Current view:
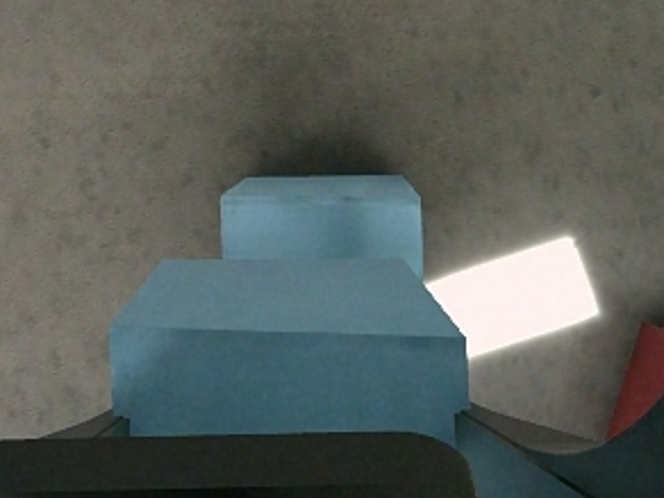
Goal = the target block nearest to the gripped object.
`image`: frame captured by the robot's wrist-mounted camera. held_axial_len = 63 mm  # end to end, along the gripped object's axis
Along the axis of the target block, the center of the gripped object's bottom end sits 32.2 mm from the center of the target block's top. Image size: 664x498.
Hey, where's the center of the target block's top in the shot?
[322, 305]
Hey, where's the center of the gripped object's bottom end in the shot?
[285, 378]
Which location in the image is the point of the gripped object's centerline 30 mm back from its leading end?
[286, 430]
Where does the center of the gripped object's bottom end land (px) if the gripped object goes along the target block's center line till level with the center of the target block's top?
[293, 336]
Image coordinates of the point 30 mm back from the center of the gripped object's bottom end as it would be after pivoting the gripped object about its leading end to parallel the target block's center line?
[273, 434]
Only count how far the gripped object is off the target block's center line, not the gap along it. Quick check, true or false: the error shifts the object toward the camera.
False
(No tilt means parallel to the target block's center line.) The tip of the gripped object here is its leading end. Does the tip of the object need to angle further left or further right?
Further right
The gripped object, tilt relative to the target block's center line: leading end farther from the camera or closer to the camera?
farther
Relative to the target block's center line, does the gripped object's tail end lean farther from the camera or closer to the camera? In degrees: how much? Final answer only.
closer, 2°
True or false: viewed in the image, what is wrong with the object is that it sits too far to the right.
False
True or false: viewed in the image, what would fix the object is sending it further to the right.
True
